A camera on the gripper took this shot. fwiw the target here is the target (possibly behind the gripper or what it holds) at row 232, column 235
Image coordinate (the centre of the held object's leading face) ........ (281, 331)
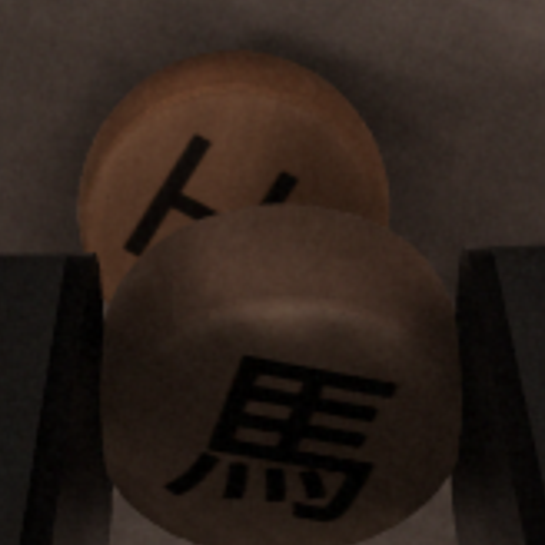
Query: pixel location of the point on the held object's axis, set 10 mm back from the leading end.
(283, 436)

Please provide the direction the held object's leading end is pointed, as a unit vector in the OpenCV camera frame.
[-0.09, -0.61, 0.79]

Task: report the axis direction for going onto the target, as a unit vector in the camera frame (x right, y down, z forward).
[-0.11, -0.34, 0.93]

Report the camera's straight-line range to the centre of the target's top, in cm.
14.8 cm

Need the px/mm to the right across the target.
12.7

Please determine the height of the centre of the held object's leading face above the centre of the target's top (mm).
19.3 mm

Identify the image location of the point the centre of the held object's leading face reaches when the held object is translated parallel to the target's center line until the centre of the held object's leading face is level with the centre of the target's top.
(274, 224)

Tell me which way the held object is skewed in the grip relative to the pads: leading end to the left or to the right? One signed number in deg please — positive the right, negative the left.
0

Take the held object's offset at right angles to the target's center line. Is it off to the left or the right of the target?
right

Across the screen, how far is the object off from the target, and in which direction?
3.1 mm to the right

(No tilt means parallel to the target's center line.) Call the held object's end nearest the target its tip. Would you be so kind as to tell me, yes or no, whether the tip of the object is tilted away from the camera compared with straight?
No

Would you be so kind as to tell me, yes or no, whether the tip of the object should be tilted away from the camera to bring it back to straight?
Yes

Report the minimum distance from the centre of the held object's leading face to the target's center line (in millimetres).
3.1 mm
